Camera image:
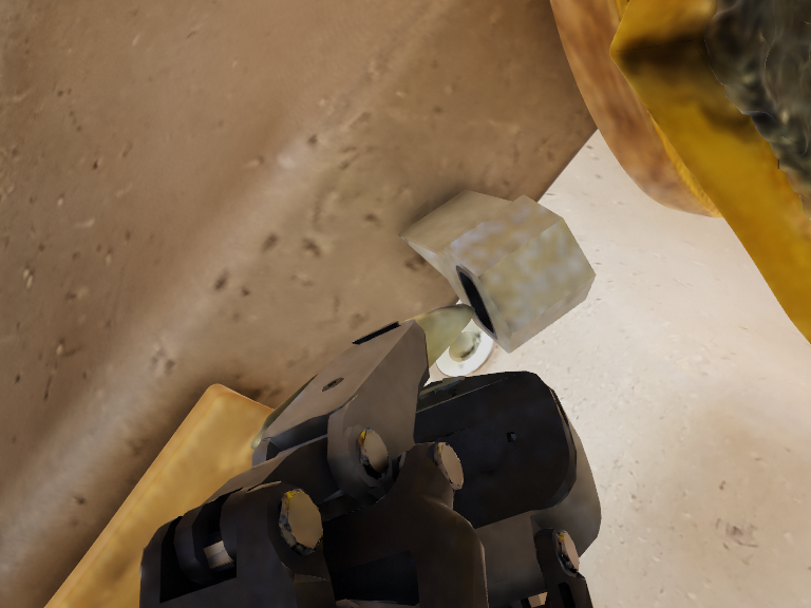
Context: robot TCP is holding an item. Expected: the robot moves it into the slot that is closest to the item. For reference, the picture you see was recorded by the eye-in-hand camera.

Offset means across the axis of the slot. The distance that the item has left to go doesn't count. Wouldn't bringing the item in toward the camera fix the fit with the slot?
Yes
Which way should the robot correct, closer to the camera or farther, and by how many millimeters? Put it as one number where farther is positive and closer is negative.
-2.4 mm
